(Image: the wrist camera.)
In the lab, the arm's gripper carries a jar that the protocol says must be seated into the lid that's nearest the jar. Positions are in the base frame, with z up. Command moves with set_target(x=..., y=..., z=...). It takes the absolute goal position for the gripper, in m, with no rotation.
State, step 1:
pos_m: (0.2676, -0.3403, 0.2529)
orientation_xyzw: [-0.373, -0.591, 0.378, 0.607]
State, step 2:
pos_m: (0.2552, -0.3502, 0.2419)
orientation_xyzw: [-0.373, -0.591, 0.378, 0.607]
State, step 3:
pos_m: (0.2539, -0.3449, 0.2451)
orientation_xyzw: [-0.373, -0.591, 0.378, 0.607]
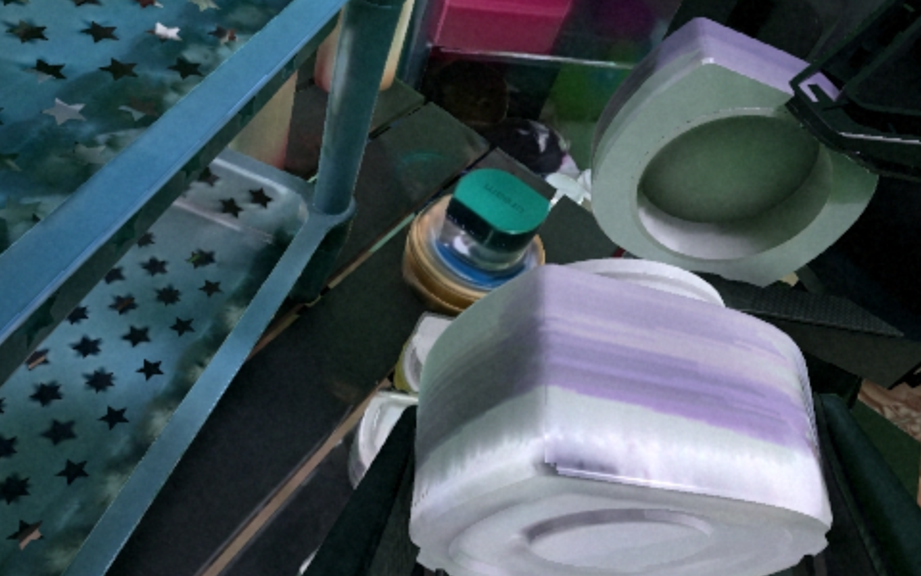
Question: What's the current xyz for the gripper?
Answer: (0.2539, -0.3449, 0.2451)
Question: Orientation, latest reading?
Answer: [-0.373, -0.591, 0.378, 0.607]
